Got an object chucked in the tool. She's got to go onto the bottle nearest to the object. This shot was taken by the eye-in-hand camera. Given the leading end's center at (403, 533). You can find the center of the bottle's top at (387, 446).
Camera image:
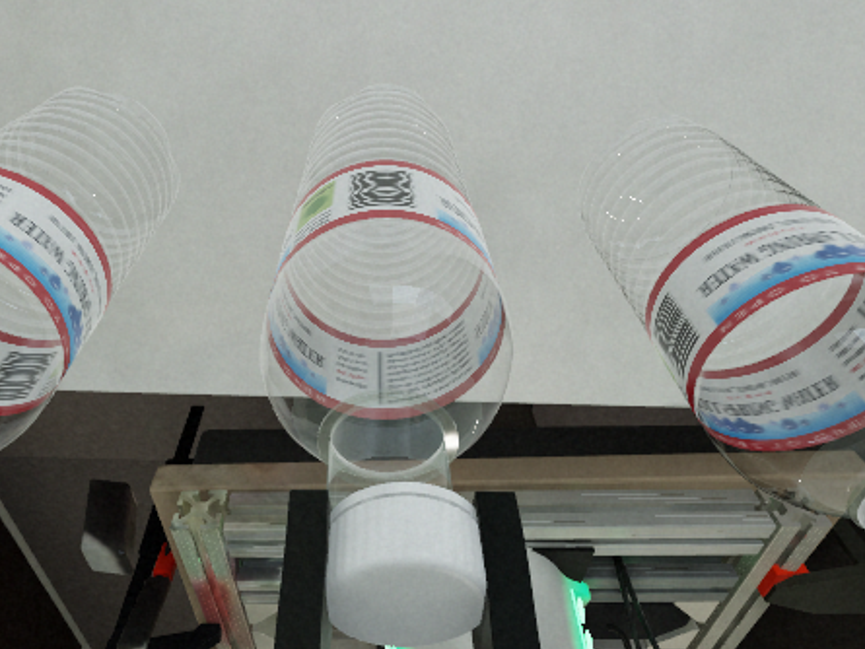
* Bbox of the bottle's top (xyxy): [317, 393, 458, 491]
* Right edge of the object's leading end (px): (482, 532)
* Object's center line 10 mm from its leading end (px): (405, 583)
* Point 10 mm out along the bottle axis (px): (388, 483)
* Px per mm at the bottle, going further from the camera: 3.3
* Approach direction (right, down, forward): [0.02, -0.65, 0.76]
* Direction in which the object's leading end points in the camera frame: [0.02, -0.63, 0.78]
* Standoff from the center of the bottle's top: 22 mm
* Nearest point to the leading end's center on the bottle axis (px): (389, 534)
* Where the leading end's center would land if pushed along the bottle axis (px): (399, 446)
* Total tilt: 1.4 deg
